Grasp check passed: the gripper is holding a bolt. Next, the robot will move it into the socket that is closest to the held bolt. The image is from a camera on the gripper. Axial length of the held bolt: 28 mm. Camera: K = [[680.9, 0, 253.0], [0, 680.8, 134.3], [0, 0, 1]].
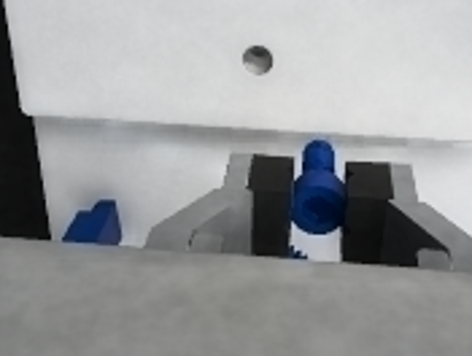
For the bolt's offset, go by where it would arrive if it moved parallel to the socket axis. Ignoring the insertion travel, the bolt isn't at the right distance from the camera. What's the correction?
Bring it closer to the camera.

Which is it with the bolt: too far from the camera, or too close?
Too far from the camera, 9.3 mm.

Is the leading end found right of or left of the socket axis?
Right

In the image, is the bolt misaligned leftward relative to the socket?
No

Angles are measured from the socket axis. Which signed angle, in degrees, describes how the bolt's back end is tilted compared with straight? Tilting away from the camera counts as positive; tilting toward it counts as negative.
-3°
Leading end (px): [318, 154]
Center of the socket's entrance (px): [257, 60]
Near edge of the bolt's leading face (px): [321, 139]
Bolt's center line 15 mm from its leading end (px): [318, 182]
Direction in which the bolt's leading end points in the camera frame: [0.10, -0.41, 0.91]
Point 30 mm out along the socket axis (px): [246, 104]
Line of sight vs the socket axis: 22 deg
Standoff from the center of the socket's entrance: 34.0 mm
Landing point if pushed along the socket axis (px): [320, 98]
